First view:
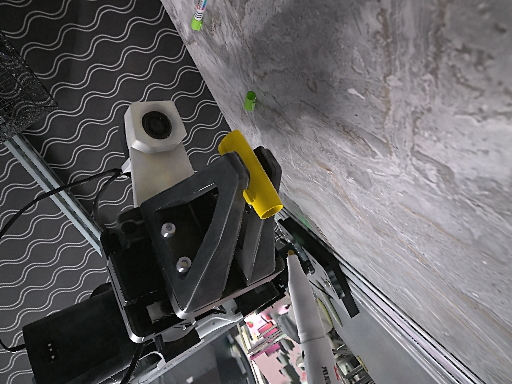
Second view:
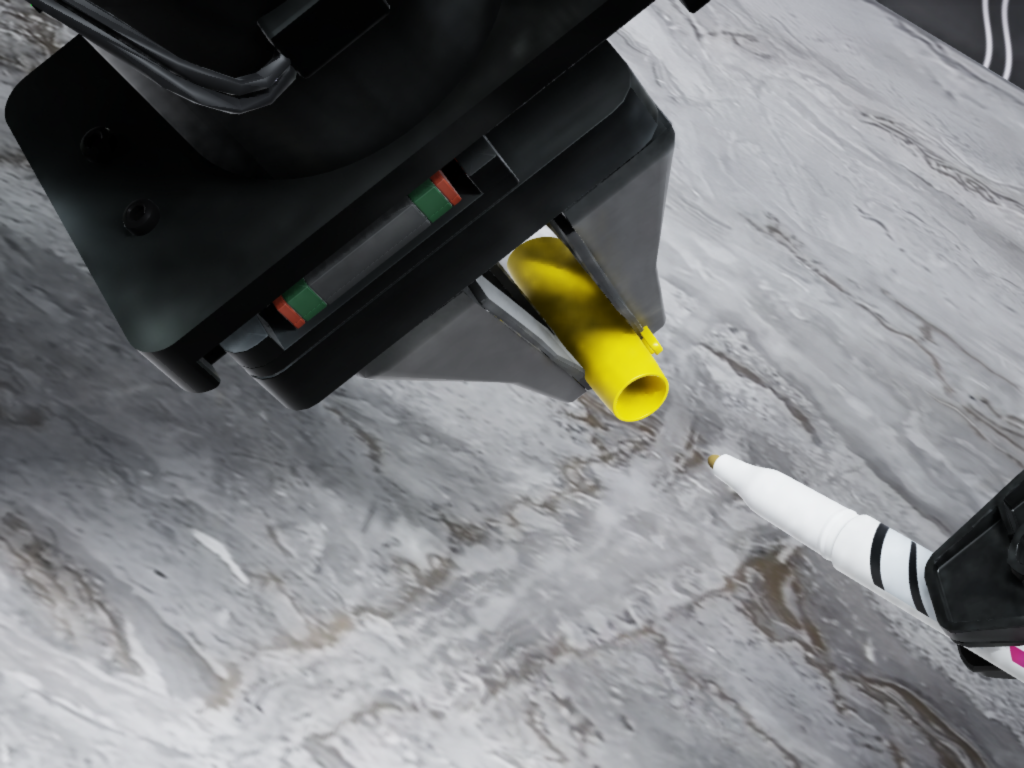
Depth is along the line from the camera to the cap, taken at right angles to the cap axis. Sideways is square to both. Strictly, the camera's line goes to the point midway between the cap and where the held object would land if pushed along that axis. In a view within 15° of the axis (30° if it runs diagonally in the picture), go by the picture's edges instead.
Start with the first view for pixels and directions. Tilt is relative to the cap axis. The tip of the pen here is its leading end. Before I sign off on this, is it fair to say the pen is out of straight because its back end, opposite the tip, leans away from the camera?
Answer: No

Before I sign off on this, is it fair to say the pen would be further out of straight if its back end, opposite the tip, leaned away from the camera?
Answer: No

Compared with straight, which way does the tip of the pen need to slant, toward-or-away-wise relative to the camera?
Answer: Toward the camera

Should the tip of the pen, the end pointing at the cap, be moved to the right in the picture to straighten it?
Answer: No

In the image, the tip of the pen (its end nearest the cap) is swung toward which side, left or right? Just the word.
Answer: right

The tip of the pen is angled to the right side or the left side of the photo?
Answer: It is angled to the right side.

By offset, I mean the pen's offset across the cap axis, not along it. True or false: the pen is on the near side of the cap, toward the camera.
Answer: True

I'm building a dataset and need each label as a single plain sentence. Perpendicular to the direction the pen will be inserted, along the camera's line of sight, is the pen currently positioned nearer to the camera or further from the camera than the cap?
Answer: It is positioned nearer to the camera.

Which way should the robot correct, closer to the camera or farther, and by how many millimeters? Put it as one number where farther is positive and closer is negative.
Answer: +3.4 mm

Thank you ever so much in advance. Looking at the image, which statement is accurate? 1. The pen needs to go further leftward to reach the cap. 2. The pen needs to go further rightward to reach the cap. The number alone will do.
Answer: 2

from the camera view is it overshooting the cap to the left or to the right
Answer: to the left
